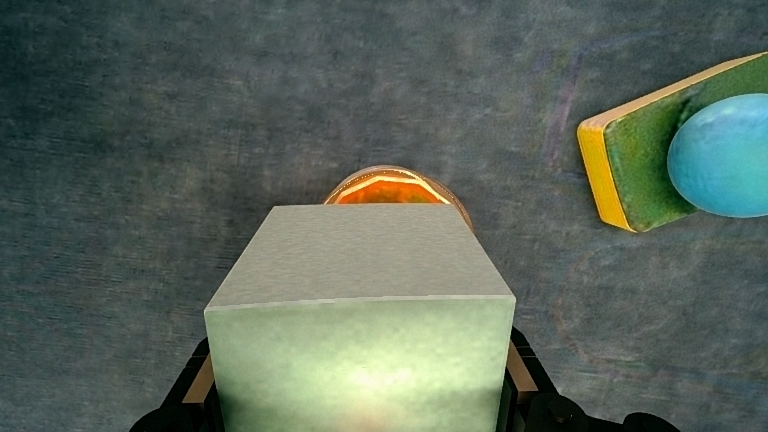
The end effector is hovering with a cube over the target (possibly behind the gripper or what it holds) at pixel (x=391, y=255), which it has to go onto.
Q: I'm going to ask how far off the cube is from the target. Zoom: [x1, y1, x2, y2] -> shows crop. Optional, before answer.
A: [160, 72, 520, 432]
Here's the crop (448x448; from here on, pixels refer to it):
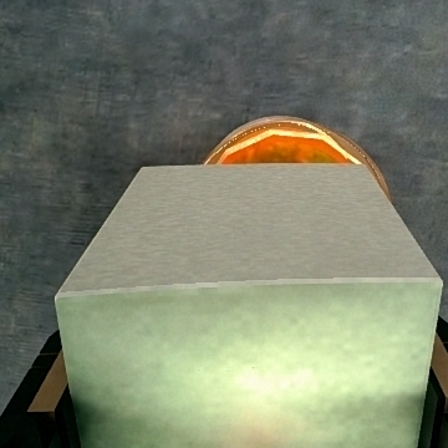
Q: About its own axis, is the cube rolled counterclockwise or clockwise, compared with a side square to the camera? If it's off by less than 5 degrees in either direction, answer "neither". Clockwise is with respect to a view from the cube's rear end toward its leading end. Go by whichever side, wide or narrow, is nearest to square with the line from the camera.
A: neither
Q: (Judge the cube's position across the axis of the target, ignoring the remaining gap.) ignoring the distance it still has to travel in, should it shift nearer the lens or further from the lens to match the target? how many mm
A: nearer the lens, 2.6 mm
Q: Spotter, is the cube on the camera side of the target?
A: No
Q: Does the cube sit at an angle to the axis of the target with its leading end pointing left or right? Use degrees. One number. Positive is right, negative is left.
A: 1
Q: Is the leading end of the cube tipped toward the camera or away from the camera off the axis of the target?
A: toward
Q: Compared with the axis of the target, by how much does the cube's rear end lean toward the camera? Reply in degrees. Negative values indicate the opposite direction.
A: -11
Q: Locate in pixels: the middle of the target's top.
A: (288, 228)
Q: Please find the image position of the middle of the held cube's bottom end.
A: (256, 261)
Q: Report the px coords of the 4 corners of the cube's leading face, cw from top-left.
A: (140, 163), (366, 161), (352, 342), (160, 347)
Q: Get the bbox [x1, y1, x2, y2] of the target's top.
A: [180, 121, 394, 327]
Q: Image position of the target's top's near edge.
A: (276, 120)
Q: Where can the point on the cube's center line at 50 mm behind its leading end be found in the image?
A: (256, 368)
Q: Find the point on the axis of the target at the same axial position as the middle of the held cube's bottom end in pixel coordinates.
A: (293, 249)
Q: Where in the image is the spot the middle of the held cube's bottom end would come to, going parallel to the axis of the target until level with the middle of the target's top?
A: (256, 239)
